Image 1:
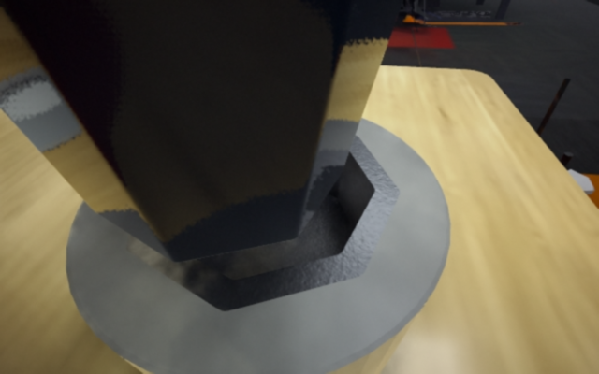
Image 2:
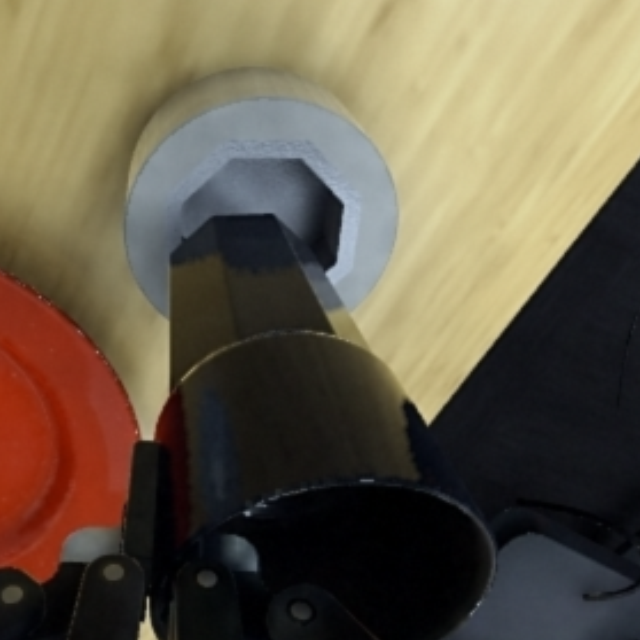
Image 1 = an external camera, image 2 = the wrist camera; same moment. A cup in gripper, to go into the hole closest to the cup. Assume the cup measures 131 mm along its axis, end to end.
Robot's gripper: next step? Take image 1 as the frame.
Tilt the cup's back end 4 deg left and 5 deg away from the camera, pivoting on its leading end. Move the cup 9 mm right and 9 mm away from the camera. Then push it straight in.
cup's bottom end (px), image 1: [224, 158]
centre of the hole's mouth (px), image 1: [265, 181]
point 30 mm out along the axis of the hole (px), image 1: [253, 83]
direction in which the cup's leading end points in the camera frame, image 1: [-0.07, 0.68, 0.73]
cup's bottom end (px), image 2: [239, 275]
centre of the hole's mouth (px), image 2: [261, 234]
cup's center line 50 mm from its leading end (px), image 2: [262, 363]
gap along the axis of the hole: 17 mm
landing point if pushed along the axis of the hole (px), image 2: [235, 254]
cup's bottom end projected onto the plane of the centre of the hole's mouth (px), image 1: [236, 207]

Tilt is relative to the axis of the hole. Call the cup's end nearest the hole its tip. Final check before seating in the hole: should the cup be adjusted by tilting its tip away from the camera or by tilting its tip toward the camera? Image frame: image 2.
It should be adjusted by tilting its tip 6° away from the camera.

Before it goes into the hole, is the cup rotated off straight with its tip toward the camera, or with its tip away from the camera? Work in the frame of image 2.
It's rotated with its tip toward the camera.

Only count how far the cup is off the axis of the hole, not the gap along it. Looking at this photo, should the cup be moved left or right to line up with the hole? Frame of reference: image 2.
It should be moved right.

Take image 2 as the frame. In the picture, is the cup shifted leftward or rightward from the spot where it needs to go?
It's shifted leftward.
